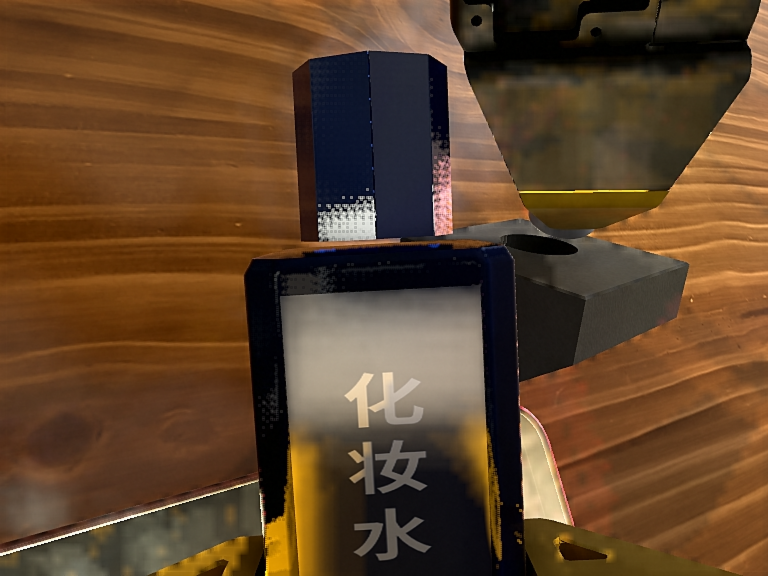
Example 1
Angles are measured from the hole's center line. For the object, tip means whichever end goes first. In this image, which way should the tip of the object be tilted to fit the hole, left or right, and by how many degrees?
Right, 2 degrees
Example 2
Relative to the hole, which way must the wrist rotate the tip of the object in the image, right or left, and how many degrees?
Right, 2 degrees
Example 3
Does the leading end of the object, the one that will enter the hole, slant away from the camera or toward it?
away
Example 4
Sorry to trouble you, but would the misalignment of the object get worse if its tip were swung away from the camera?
Yes
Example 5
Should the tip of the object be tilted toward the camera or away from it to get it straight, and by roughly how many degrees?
Toward the camera, 25°
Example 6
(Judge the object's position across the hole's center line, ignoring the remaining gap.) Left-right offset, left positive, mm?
-6.0 mm
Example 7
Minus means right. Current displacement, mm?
-6.0 mm
